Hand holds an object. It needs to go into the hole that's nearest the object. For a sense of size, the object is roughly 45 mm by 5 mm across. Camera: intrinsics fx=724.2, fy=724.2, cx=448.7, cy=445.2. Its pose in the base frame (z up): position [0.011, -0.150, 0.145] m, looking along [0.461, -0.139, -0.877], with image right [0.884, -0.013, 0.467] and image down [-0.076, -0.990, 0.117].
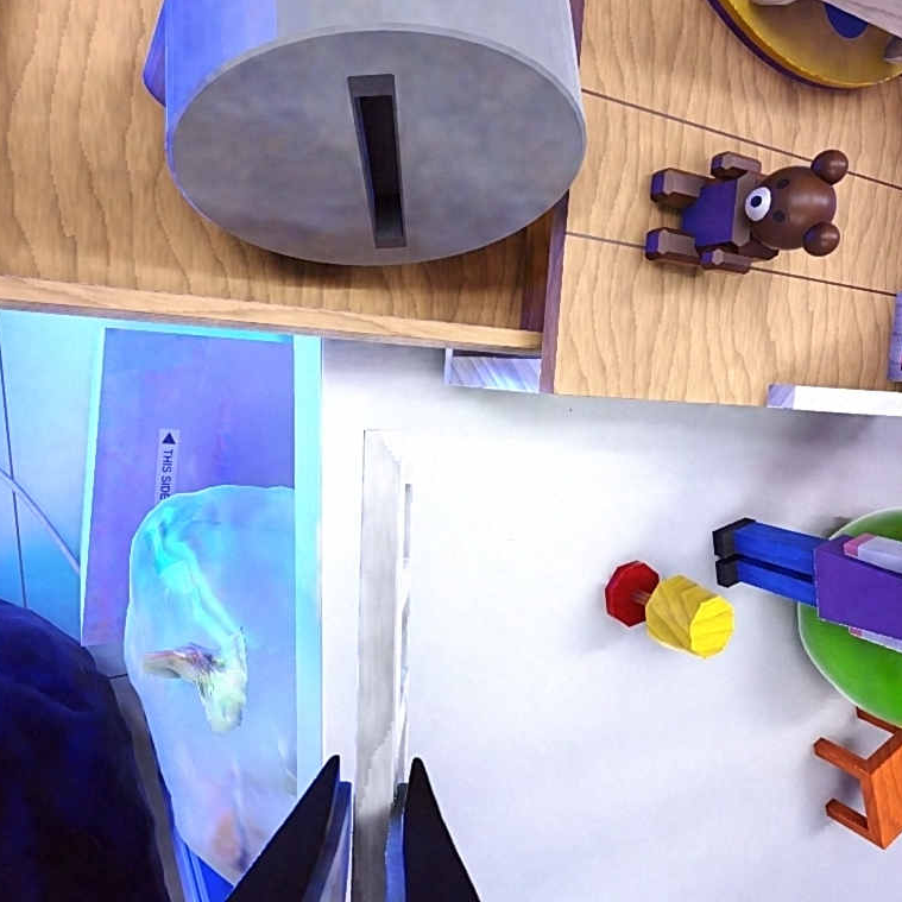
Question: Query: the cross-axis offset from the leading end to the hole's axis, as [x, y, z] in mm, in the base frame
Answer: [3.4, -1.7, -4.2]
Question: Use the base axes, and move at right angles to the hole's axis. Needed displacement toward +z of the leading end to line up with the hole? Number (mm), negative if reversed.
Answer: -4
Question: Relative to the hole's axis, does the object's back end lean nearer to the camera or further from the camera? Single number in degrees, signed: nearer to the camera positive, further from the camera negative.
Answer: -6
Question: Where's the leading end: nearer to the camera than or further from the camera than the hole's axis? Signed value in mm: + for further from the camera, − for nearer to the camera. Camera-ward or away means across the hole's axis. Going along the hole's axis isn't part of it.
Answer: -5
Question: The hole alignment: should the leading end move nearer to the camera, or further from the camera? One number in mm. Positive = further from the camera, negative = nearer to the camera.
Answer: 5
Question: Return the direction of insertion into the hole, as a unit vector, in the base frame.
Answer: [0.09, 0.95, -0.31]
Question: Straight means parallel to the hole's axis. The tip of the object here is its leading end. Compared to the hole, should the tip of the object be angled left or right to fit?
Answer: Left.
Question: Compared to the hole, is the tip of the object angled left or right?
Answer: Right.
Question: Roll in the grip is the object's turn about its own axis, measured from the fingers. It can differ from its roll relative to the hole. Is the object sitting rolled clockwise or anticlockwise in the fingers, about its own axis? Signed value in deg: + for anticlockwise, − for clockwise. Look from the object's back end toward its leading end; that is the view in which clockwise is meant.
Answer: -1
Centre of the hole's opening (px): x=383, y=179
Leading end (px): x=393, y=443
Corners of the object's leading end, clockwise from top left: x=363, y=428, x=401, y=429, x=414, y=453, x=387, y=452
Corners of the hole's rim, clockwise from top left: x=353, y=96, x=391, y=94, x=403, y=237, x=376, y=239
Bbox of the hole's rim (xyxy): [353, 94, 403, 239]
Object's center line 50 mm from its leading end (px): x=385, y=763
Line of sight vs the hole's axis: 59°
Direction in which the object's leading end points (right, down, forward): [0.02, -1.00, 0.08]
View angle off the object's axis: 85°
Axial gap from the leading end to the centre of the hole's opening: 50 mm
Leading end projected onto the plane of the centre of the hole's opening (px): x=374, y=162
